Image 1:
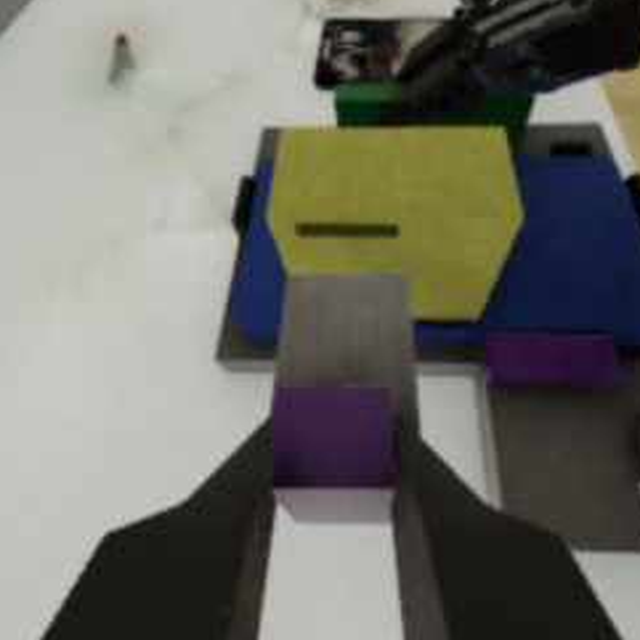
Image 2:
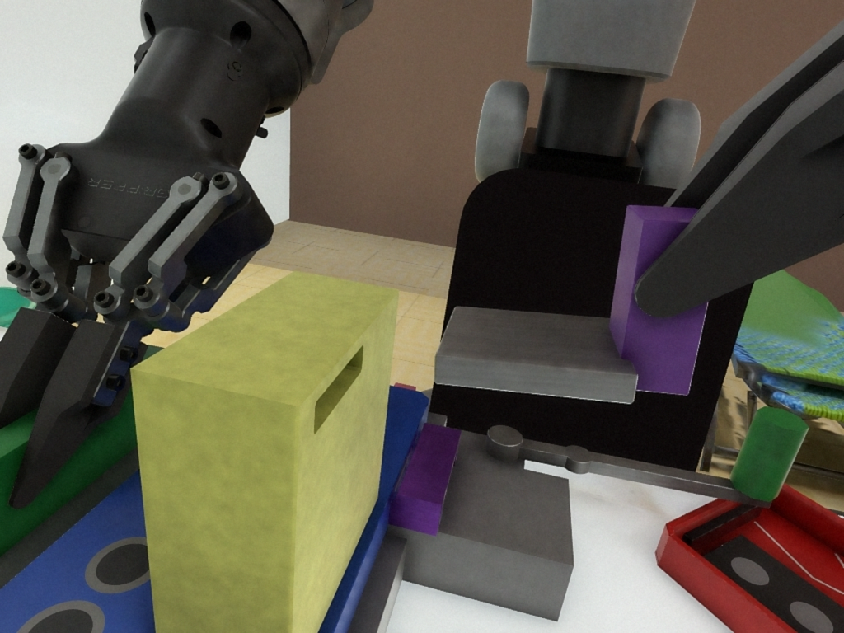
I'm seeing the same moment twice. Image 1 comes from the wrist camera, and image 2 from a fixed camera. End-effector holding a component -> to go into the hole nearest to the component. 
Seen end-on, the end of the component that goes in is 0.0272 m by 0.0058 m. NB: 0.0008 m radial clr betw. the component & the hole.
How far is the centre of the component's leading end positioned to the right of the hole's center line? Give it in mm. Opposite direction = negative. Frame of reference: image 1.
0.9
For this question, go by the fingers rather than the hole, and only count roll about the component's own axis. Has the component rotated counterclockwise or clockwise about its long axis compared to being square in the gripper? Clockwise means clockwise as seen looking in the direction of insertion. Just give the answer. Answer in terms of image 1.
Counterclockwise
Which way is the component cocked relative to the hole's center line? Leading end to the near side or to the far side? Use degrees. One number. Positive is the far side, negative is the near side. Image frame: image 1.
6
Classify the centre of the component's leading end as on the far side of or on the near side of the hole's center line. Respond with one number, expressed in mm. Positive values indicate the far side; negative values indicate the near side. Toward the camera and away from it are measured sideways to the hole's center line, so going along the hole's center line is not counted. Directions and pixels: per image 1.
-13.8
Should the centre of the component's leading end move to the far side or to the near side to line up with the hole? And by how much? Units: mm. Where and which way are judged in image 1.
13.8 mm to the far side
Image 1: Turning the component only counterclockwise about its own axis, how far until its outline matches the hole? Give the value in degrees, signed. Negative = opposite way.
0
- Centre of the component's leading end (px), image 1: (348, 278)
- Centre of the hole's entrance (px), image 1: (347, 230)
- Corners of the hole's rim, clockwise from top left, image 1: (293, 223), (399, 224), (398, 237), (297, 236)
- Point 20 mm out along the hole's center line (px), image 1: (343, 300)
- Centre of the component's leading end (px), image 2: (445, 340)
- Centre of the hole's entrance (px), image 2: (341, 384)
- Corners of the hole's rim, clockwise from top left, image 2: (363, 343), (361, 371), (313, 436), (315, 402)
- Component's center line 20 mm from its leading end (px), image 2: (547, 349)
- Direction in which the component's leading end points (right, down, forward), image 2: [-0.98, -0.08, 0.17]
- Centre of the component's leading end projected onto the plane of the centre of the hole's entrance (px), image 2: (348, 321)
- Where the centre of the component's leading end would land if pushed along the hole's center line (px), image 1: (351, 203)
